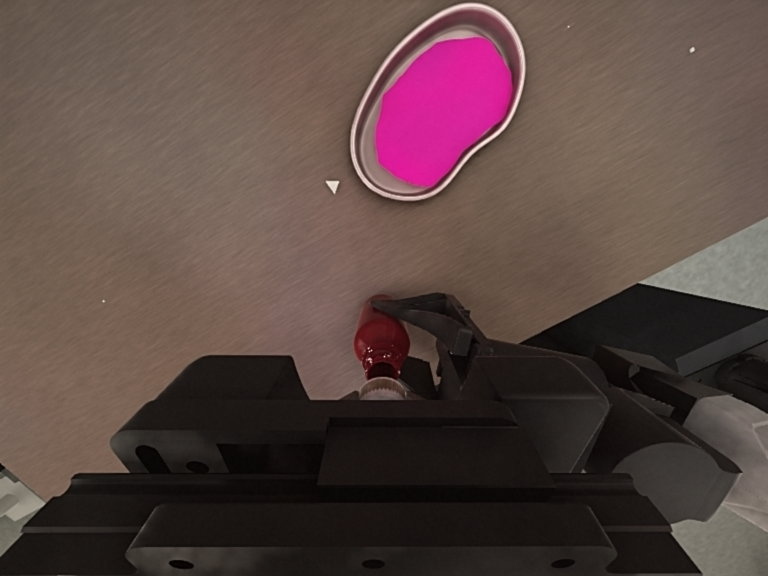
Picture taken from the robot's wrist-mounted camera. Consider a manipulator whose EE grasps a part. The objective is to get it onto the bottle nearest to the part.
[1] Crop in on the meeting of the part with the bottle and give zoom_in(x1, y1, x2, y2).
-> zoom_in(330, 330, 440, 440)
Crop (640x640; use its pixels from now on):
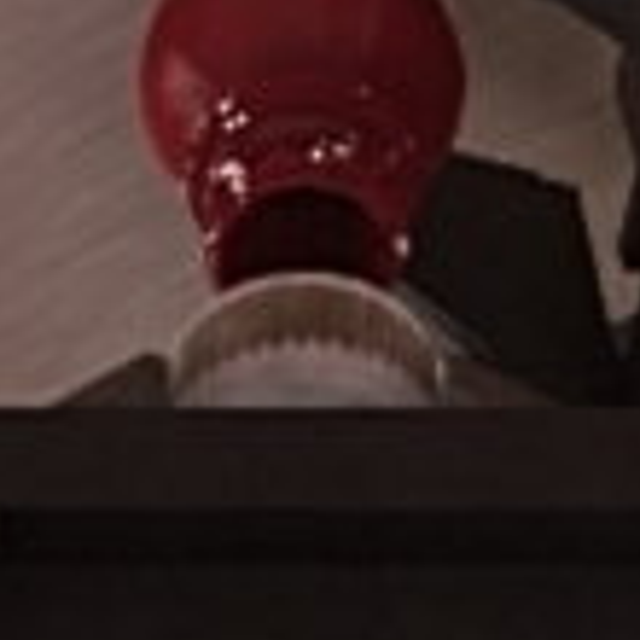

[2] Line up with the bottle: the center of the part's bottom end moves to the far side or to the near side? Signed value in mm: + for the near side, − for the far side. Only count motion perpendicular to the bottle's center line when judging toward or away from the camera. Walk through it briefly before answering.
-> Leading end at (302, 386), bottle at (305, 260)
Gap along the axis ≈ 27.9 mm
Pushed straight on, it lands at (300, 241)
Its miss has a component of 18.8 px to the near side
Scale that way ≈ 6.91 px/mm
Offset = 18.8 / 6.91 = 2.7 mm
Final answer: -2.7
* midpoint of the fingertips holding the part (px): (291, 388)
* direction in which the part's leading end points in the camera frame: [-0.02, -0.32, 0.95]
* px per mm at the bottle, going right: 7.8
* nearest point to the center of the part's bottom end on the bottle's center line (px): (307, 407)
